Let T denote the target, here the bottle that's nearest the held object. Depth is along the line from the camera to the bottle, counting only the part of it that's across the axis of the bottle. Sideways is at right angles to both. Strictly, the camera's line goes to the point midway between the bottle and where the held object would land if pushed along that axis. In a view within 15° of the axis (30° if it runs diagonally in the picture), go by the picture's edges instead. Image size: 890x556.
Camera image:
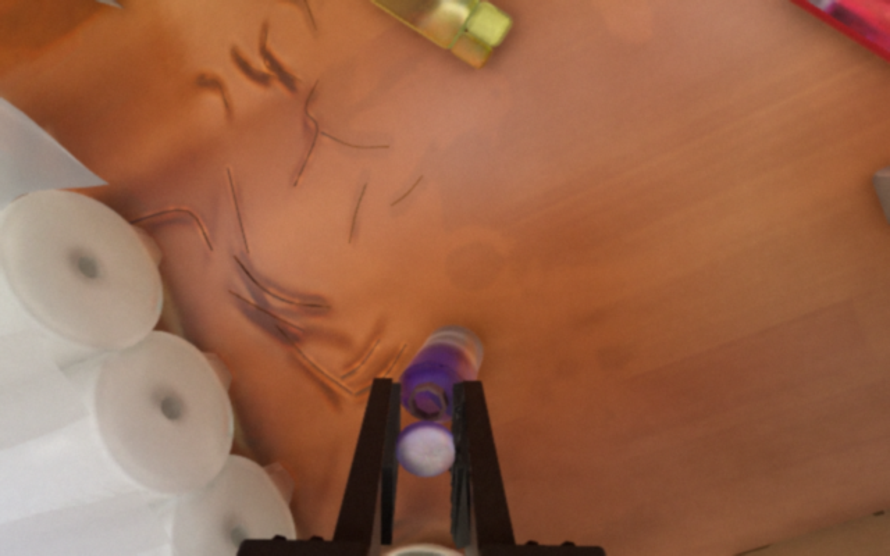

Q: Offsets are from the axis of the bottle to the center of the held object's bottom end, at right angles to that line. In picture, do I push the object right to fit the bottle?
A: No
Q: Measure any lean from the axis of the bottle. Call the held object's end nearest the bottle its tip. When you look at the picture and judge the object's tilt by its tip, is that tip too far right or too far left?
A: The tip is too far left.
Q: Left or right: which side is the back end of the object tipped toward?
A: Right
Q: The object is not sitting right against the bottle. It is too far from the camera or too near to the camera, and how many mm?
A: Too far from the camera, by 1.2 mm.
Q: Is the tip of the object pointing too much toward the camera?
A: No
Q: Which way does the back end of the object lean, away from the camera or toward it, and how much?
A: Toward the camera, 6 degrees.
